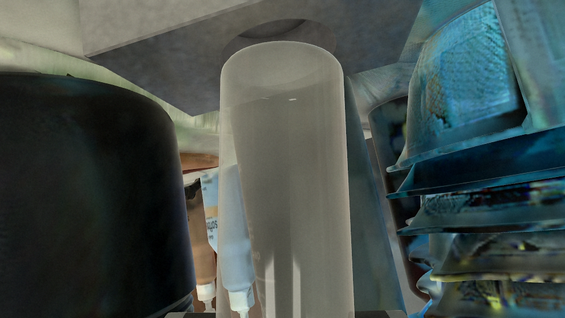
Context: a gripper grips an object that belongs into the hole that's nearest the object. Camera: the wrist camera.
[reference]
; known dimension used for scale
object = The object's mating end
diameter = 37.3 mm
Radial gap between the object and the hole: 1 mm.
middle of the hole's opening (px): (278, 58)
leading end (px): (281, 69)
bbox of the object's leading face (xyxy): [224, 36, 339, 92]
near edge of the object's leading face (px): (275, 36)
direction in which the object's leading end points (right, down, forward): [-0.02, -0.99, 0.15]
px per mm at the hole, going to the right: 3.0
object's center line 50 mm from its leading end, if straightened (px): (314, 230)
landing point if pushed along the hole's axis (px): (277, 49)
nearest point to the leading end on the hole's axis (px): (282, 78)

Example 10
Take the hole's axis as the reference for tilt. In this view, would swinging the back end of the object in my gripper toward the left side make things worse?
Yes

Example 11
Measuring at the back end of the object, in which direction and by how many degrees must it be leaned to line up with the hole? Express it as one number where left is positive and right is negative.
-10°

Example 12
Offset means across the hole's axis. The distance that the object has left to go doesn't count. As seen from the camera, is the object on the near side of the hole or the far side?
near
